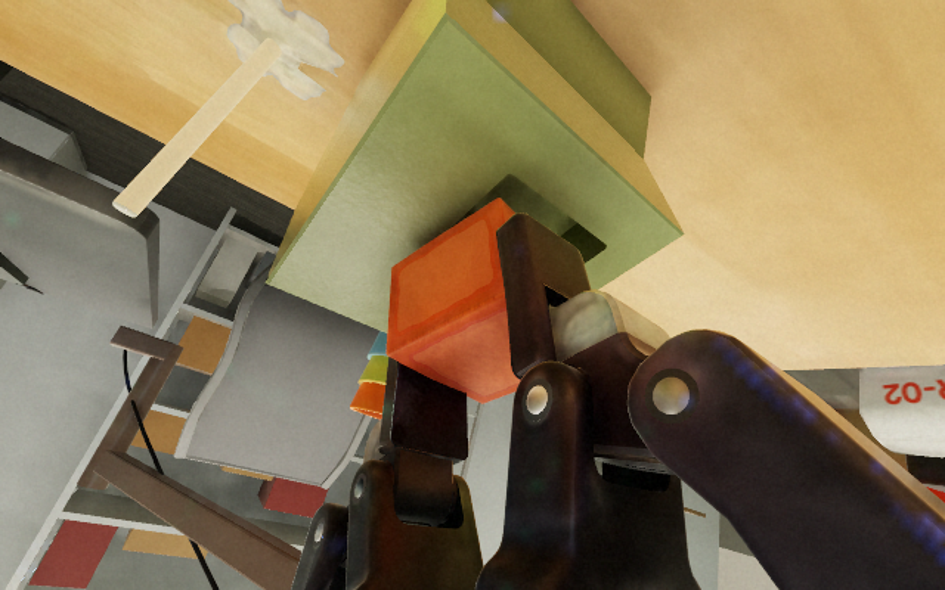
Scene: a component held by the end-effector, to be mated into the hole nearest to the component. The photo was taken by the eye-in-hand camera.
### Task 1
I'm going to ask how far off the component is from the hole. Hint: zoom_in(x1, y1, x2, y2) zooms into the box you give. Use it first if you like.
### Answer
zoom_in(260, 60, 720, 520)
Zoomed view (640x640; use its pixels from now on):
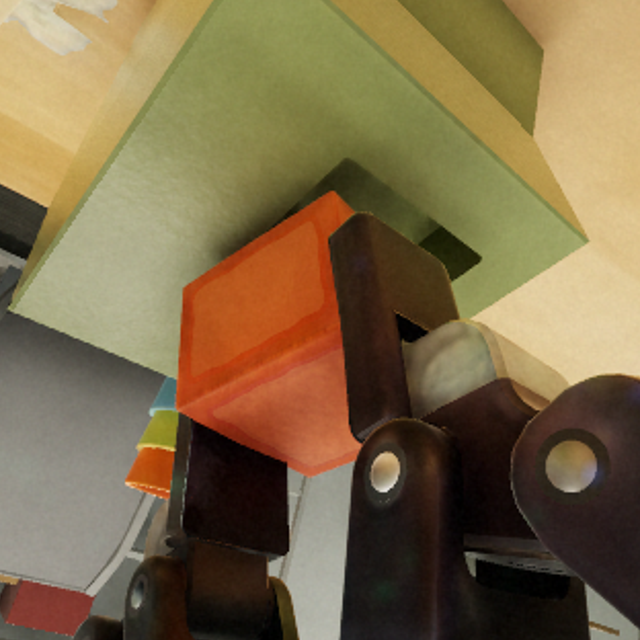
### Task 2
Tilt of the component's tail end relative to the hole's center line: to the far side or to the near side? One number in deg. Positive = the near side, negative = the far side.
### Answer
-3
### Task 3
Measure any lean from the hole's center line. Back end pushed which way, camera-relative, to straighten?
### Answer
Toward the camera.
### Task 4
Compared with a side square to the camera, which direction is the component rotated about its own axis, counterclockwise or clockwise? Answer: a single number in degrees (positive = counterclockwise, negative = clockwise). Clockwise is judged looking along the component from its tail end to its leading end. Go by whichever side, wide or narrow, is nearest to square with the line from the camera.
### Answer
35
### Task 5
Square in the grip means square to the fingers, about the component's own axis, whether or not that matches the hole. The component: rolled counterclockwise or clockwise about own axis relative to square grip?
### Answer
Clockwise
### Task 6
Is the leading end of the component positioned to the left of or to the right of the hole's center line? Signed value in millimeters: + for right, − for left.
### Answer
-8
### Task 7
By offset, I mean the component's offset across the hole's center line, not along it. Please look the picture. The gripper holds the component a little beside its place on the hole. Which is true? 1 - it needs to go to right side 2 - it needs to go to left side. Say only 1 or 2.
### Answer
1
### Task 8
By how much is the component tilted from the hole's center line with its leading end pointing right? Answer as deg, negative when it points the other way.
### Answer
-1
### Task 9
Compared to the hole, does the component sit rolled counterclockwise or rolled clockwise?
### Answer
Clockwise
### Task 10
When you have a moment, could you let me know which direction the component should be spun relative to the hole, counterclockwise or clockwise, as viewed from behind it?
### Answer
Counterclockwise
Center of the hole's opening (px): [349, 269]
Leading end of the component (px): [313, 290]
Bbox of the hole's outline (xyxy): [217, 152, 484, 352]
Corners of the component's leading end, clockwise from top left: [181, 286], [330, 184], [439, 294], [302, 365]
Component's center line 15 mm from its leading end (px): [319, 350]
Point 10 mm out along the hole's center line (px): [353, 304]
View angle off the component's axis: 48 degrees
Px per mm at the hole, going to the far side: 3.5
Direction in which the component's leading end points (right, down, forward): [-0.05, -0.78, 0.62]
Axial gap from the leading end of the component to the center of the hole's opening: 5 mm
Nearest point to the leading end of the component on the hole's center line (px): [351, 287]
